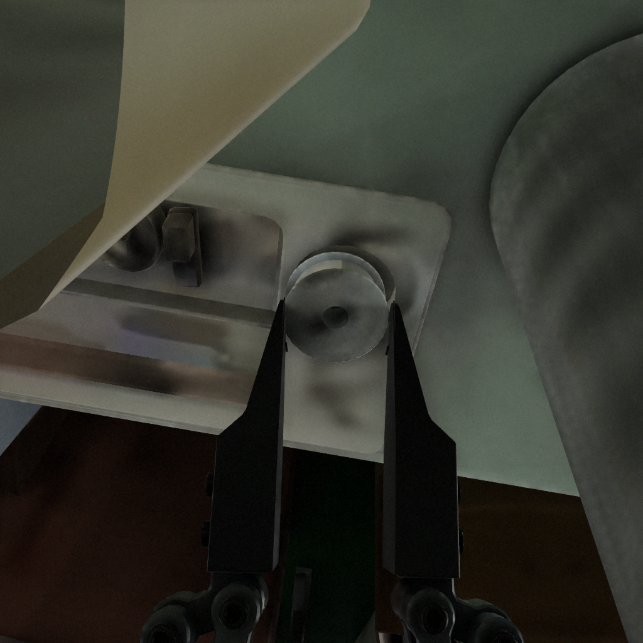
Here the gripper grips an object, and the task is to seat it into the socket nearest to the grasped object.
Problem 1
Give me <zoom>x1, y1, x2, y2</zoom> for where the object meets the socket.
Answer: <zoom>250, 200, 450, 400</zoom>
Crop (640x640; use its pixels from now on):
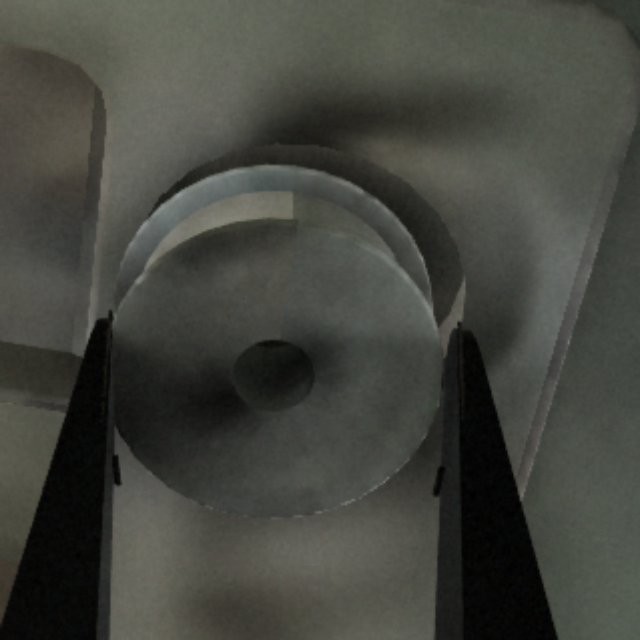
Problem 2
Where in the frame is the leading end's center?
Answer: (272, 311)
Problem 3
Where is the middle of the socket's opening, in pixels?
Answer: (295, 291)
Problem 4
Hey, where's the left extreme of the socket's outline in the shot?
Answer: (128, 266)
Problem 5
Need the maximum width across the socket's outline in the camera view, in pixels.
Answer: 339
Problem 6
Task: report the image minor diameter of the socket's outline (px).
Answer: 279
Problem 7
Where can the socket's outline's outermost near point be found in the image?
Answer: (318, 144)
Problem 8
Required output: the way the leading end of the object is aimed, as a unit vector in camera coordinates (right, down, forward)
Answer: [0.01, -0.50, 0.86]
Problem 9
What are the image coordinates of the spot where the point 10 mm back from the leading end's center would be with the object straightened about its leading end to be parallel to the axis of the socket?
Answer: (259, 386)
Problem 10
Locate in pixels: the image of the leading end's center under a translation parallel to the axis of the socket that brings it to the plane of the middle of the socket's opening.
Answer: (276, 286)
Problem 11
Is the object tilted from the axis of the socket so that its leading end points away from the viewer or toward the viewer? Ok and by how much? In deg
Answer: 8 degrees away
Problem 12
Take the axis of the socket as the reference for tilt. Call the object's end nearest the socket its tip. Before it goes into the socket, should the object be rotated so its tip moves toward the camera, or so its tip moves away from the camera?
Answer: It should be rotated so its tip moves toward the camera.
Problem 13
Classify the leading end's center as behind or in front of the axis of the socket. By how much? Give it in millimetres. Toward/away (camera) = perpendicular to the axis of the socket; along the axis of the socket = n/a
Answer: 0.3 mm in front
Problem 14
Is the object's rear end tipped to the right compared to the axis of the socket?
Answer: Yes
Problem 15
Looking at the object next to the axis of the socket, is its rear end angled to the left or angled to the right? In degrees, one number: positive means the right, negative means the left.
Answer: +5
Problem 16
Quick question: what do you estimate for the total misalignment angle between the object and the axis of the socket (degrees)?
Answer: 9
